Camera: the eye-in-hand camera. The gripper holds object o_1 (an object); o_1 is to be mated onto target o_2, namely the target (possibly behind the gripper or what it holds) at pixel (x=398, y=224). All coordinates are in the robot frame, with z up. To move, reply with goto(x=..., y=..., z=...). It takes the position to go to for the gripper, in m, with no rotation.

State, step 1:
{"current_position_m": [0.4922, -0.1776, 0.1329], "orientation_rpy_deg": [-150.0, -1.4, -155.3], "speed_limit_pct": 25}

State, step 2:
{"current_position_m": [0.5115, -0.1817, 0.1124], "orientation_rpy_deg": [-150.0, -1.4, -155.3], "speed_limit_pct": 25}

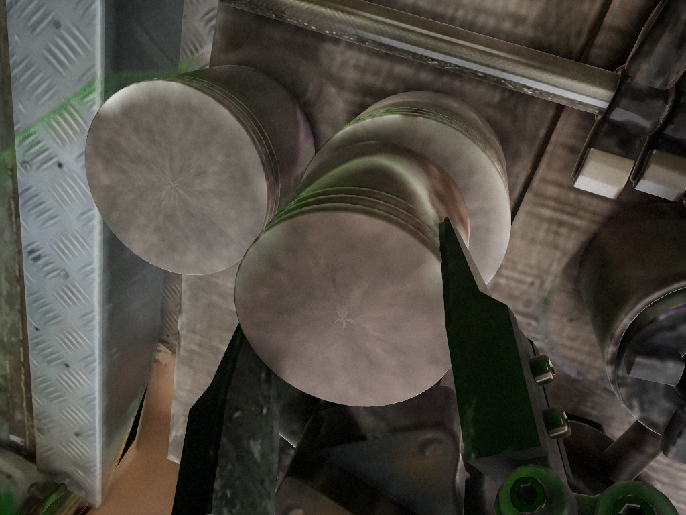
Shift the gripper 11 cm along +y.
goto(x=0.5115, y=-0.0717, z=0.1124)
